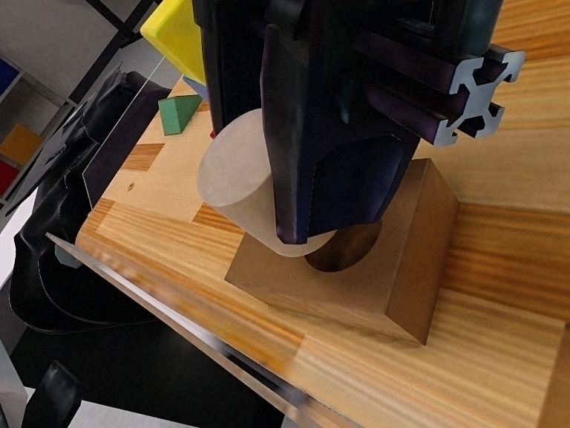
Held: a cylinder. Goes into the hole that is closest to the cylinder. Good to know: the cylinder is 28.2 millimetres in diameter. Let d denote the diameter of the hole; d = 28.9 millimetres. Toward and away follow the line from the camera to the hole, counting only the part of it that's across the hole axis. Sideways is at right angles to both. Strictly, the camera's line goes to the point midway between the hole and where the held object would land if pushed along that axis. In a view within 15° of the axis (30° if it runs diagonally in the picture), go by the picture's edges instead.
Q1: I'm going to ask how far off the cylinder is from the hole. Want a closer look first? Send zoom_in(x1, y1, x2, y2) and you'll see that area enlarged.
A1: zoom_in(190, 90, 470, 370)
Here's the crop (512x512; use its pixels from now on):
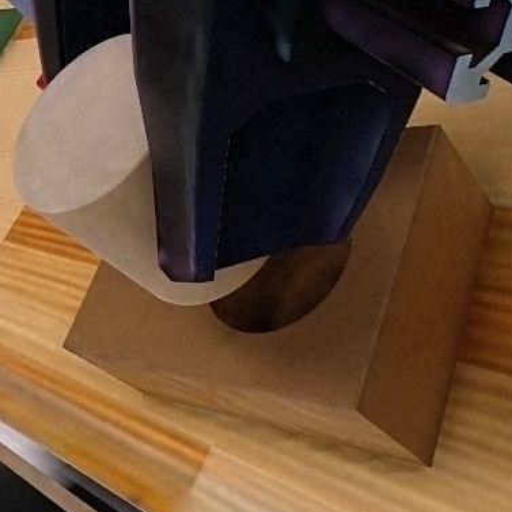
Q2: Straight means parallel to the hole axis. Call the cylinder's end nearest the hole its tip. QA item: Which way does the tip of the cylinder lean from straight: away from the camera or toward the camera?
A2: The tip leans 5° away from the camera.
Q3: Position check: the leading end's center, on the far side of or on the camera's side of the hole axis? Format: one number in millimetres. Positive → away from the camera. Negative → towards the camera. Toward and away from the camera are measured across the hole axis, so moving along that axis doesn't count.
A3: +0.5
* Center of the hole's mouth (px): [274, 255]
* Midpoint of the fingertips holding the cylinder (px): [165, 182]
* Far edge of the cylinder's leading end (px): [166, 185]
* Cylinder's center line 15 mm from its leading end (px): [154, 175]
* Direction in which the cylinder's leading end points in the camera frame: [0.56, 0.46, 0.69]
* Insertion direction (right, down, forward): [0.61, 0.50, 0.62]
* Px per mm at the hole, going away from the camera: 4.2
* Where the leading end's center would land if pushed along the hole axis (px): [259, 268]
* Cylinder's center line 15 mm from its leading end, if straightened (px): [149, 172]
